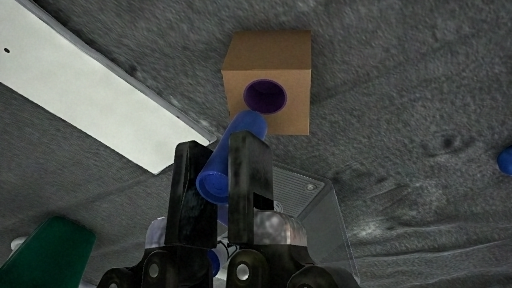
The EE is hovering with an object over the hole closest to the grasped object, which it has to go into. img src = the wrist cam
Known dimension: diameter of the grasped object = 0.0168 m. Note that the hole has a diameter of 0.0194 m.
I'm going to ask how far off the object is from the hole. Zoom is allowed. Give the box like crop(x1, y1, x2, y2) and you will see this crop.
crop(170, 50, 390, 270)
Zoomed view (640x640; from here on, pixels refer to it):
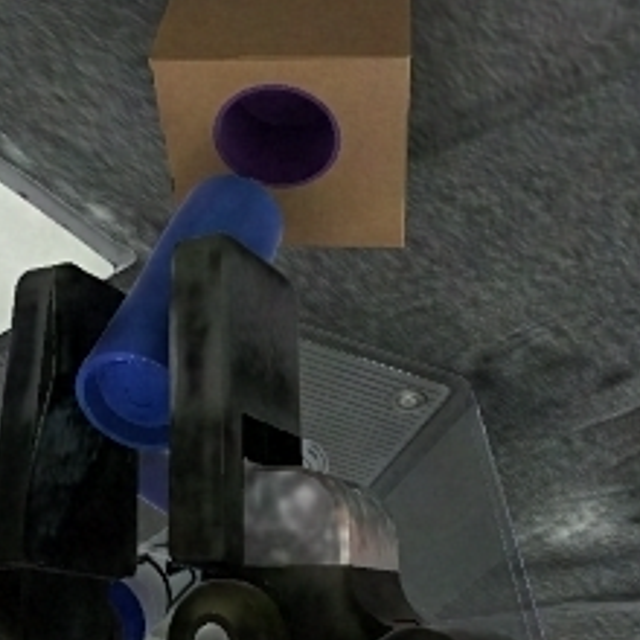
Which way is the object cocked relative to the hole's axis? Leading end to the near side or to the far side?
Far side
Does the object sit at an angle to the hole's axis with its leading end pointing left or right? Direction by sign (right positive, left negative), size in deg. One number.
9
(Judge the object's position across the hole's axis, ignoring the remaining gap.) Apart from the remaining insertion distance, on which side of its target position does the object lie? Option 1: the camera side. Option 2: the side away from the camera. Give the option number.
2
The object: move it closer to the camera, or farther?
Closer
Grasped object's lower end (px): (233, 220)
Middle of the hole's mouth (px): (276, 138)
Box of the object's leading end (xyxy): [184, 174, 283, 264]
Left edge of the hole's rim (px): (219, 128)
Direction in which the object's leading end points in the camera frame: [0.26, -0.55, 0.80]
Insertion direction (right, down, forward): [0.12, -0.71, 0.70]
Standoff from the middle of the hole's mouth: 14.1 mm
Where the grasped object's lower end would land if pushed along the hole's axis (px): (244, 165)
